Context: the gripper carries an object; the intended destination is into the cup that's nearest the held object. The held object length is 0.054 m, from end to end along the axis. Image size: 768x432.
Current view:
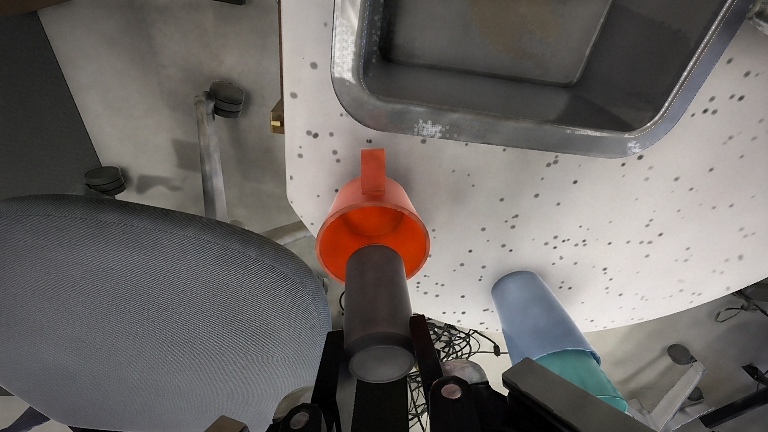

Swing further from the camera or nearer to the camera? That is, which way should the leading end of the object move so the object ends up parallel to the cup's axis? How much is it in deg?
1° nearer
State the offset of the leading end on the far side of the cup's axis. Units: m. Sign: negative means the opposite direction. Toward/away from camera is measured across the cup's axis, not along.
0.000
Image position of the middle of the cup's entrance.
(373, 250)
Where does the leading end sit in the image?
(374, 262)
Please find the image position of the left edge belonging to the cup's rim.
(319, 252)
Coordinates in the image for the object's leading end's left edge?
(348, 263)
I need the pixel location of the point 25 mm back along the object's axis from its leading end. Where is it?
(377, 301)
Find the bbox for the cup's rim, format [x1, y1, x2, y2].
[319, 206, 425, 287]
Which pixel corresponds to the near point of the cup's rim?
(371, 206)
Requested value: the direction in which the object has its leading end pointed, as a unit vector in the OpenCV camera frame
[-0.07, -0.56, 0.83]
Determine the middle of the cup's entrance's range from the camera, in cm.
16.9 cm
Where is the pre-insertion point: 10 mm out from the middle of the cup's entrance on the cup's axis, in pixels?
(373, 264)
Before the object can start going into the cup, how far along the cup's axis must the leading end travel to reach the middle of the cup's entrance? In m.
0.008 m
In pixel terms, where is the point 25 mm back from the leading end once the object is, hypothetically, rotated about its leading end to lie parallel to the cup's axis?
(375, 302)
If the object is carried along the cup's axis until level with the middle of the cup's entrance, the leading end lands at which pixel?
(373, 250)
